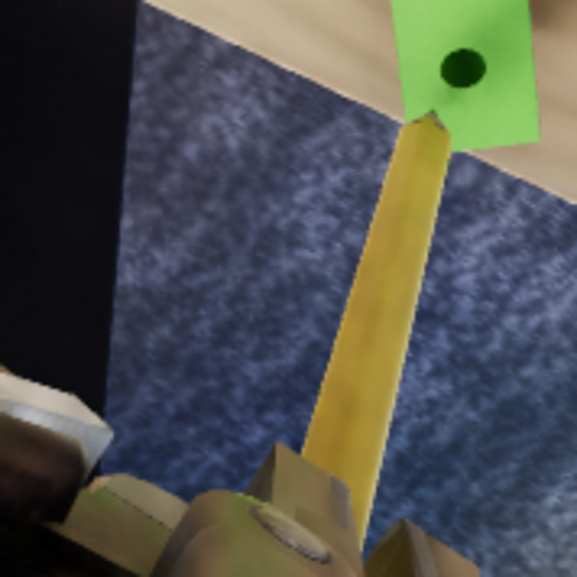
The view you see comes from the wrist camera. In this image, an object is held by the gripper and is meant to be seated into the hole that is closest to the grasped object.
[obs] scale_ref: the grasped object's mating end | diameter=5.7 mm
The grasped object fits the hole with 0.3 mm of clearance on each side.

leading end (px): [433, 111]
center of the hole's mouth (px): [463, 68]
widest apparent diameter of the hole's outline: 46 px
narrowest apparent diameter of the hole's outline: 39 px
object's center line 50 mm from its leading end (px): [402, 227]
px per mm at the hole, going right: 7.4
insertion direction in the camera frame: [0.01, -0.53, 0.85]
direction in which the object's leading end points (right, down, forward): [0.16, -0.29, 0.94]
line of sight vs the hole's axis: 31°
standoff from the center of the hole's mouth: 1 mm
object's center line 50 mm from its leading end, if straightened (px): [463, 329]
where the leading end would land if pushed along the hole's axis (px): [432, 108]
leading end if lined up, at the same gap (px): [463, 71]
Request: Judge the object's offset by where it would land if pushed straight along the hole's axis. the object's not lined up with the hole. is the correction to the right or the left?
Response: to the right
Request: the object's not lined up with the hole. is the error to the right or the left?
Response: to the left
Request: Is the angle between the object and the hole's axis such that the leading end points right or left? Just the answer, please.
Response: right
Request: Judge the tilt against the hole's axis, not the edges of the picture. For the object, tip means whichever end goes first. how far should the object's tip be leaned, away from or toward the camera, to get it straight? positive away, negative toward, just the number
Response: -17°
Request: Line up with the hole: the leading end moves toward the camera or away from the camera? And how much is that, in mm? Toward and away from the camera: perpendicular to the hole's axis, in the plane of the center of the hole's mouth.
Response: toward, 6 mm
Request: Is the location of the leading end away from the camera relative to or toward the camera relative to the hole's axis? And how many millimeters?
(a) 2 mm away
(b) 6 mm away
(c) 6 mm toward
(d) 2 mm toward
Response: b
